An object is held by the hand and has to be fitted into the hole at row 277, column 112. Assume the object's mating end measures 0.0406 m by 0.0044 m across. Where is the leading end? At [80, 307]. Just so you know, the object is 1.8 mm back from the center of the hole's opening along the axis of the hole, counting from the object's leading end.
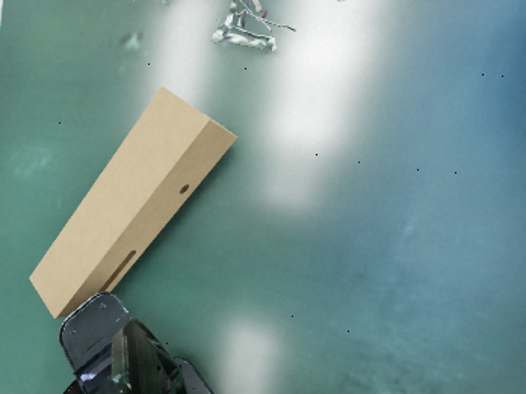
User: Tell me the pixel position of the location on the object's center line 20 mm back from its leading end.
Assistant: [98, 336]
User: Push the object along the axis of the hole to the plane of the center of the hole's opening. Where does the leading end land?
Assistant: [79, 304]
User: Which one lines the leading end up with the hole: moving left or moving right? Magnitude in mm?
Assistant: 24.6 mm right
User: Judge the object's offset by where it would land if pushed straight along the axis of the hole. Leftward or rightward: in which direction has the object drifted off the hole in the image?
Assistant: Leftward
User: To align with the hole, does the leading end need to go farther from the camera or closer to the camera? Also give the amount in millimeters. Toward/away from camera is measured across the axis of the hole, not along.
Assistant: Hard to tell from this view: probably between 8.0 mm closer and 2.0 mm farther. I'd look again from closer, or from another side.
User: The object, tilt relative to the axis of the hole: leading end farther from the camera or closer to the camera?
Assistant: Farther
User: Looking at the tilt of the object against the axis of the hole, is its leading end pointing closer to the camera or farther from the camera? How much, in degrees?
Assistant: 10 degrees farther
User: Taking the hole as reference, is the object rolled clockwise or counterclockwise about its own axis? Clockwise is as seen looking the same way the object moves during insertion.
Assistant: Clockwise
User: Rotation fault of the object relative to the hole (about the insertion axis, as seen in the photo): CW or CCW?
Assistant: CW
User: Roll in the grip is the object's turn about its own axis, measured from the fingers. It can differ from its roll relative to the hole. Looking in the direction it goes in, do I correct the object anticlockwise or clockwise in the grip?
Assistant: anticlockwise
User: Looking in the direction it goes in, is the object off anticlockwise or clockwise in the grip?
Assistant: clockwise
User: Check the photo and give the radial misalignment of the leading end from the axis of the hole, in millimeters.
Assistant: 24.7
